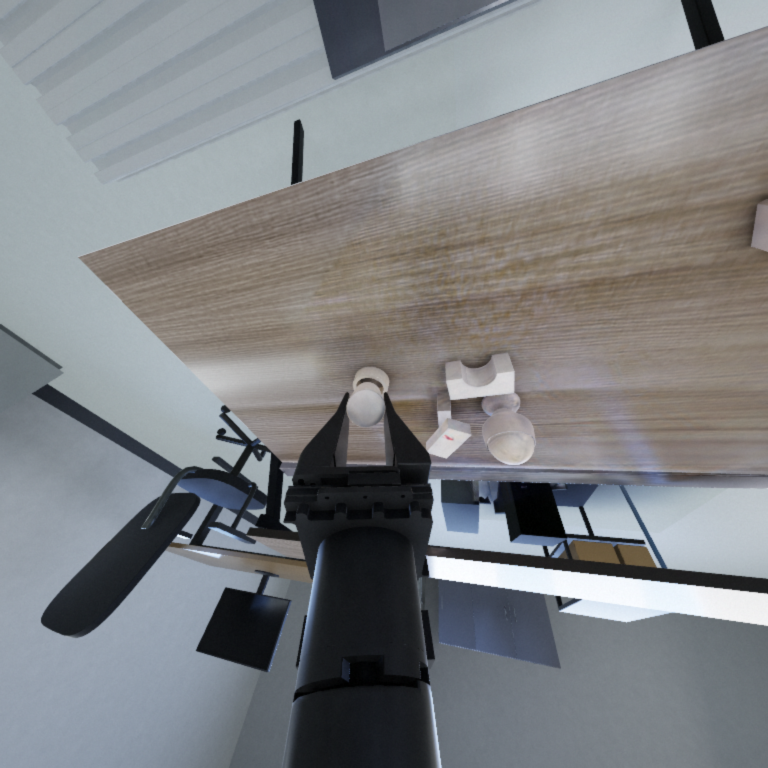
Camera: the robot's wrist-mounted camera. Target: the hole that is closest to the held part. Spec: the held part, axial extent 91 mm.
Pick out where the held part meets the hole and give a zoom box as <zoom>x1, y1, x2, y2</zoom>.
<zoom>290, 370, 440, 520</zoom>
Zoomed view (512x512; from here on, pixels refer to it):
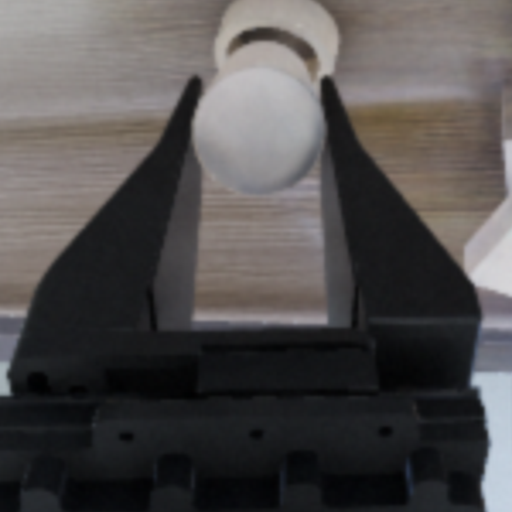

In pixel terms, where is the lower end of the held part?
[264, 86]

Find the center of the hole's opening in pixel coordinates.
[273, 62]

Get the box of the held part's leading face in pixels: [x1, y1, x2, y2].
[218, 41, 309, 131]

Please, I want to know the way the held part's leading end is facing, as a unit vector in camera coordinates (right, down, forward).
[-0.06, -0.07, 1.00]

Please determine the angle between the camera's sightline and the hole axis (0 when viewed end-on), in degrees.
47 deg

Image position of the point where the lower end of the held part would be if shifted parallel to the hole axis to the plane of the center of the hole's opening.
[272, 58]

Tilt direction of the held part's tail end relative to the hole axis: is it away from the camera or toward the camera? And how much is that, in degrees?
toward, 43 deg

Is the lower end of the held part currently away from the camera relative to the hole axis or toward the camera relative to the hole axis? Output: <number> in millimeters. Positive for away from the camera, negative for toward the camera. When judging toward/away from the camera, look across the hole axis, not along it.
-2
